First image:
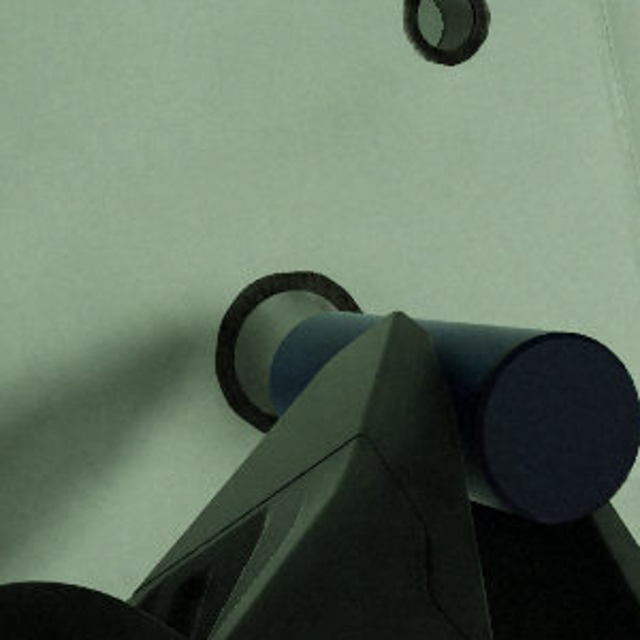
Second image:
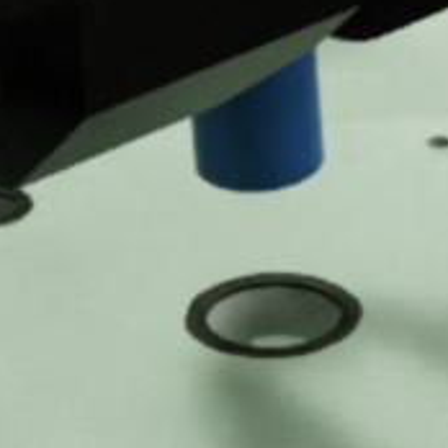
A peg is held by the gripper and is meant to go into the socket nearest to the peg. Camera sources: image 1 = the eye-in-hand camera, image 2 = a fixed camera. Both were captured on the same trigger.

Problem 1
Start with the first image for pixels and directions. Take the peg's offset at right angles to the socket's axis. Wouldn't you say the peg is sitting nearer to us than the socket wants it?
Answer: Yes
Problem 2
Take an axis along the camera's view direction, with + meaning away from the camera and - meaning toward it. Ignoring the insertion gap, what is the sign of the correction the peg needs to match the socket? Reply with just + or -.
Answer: +
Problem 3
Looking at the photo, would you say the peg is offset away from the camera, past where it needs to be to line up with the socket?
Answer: No
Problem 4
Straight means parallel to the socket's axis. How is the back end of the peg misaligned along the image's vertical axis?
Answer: Tilted up
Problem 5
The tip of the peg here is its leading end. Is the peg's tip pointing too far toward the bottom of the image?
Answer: Yes
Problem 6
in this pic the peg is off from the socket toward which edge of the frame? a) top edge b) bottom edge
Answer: b
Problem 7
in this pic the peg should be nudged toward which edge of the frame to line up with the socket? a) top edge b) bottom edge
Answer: a
